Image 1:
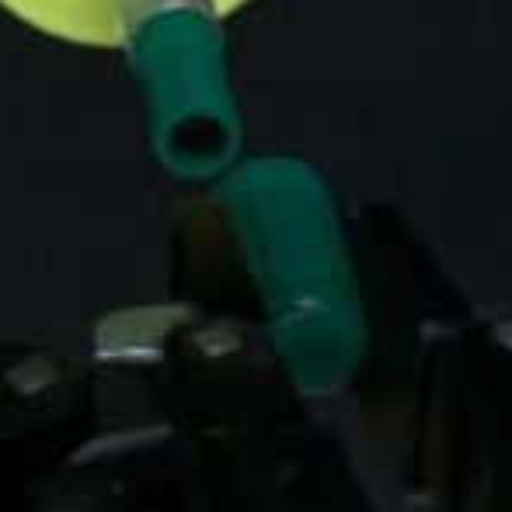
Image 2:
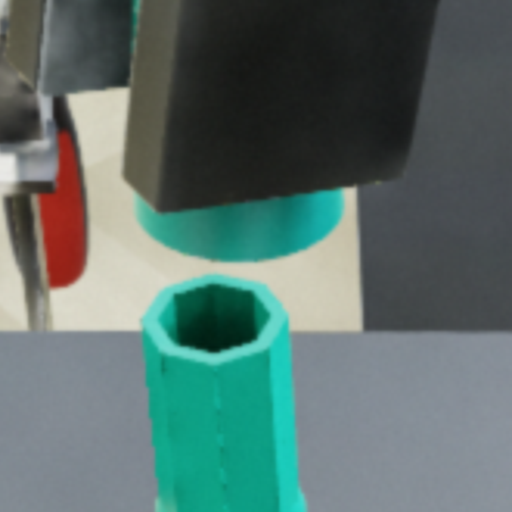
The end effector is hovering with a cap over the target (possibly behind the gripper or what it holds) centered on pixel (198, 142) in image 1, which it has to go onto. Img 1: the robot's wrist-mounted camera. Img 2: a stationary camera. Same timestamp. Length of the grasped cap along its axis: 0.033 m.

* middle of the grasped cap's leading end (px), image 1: [266, 211]
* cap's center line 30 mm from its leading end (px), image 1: [304, 339]
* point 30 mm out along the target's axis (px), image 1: [226, 262]
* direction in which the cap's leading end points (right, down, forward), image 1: [0.02, -0.47, 0.88]
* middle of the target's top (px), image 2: [213, 317]
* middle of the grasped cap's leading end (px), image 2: [235, 206]
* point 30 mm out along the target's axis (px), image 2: [190, 31]
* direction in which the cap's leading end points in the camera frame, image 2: [0.11, 0.86, 0.49]
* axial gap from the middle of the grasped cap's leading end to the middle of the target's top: 17.1 mm
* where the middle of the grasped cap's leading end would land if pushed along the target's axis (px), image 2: [247, 366]
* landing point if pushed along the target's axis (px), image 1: [247, 147]

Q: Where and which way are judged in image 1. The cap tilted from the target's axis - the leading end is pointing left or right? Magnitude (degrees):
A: right, 0.2 degrees

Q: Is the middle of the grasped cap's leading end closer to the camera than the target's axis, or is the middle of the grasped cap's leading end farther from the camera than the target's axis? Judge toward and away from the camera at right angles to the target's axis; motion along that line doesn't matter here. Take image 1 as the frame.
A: farther

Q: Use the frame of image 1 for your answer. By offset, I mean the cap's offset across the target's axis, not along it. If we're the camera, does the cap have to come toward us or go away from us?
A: toward us

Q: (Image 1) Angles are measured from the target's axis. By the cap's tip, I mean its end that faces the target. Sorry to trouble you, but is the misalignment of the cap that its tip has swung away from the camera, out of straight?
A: Yes

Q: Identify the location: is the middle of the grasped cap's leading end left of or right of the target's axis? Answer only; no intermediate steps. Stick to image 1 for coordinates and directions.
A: right

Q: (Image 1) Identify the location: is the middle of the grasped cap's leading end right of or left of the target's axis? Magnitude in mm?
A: right, 6.9 mm

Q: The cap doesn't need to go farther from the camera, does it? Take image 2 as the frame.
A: Yes, it does.
